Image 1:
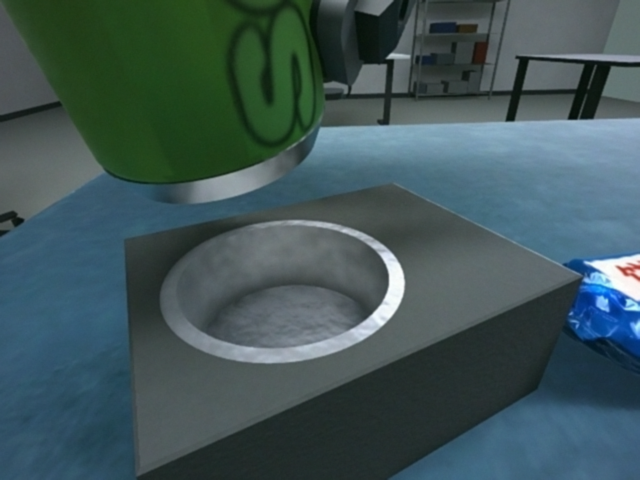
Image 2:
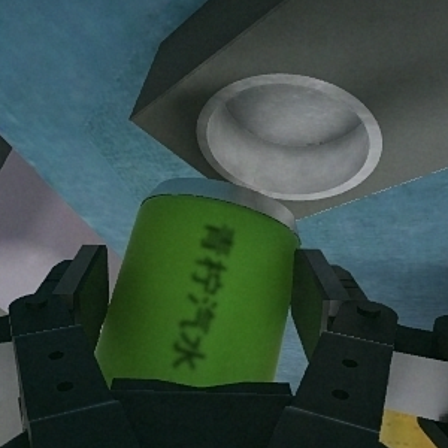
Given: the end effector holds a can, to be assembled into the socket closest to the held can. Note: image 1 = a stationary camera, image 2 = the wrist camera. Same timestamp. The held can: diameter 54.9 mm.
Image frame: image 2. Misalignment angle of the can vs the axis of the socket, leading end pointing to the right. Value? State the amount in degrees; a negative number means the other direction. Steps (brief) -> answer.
Leading end at (223, 209)
50 mm back along its center line: (186, 356)
If it were straight, that would be at (188, 349)
The difference has a component of 2.7 px to the left
At about 3.34 px/mm, that's 2.7 / 3.34 = 0.8 mm
Its rear end leans asin(0.8 / 50) = 1° that way, so its leading end points to the right
=> 1
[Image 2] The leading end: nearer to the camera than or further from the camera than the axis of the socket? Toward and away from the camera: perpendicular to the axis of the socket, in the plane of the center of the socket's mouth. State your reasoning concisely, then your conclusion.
Image 2: leading end at (223, 209), socket at (284, 145)
Image 1: leading end at (223, 148), socket at (284, 271)
Let g be the gap along the axis, d the offset away from image 2's camera, and s the offset to the right in image 2
s ≈ -15.9 mm
In image 2 it looks 24.0 mm out along the axis: 0.75 g + 0.66 d + 0.04 s = 24.0
In image 1 it looks 32.8 mm out along the axis: 0.83 g - 0.47 d - 0.29 s = 32.8
Solving: g = 33.5 mm, d = -0.8 mm
=> Nearer
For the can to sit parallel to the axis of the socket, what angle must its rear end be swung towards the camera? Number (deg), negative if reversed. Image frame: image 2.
14
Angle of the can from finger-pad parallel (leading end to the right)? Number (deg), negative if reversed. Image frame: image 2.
14
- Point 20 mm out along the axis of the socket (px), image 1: (279, 206)
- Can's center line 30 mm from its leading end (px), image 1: (178, 14)
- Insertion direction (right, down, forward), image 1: [0.02, 0.87, 0.48]
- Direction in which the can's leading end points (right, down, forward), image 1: [0.13, 0.74, 0.66]
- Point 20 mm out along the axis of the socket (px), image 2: (276, 188)
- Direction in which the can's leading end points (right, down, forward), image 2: [0.26, -0.92, 0.28]
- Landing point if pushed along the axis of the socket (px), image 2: (242, 136)
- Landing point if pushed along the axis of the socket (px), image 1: (240, 258)
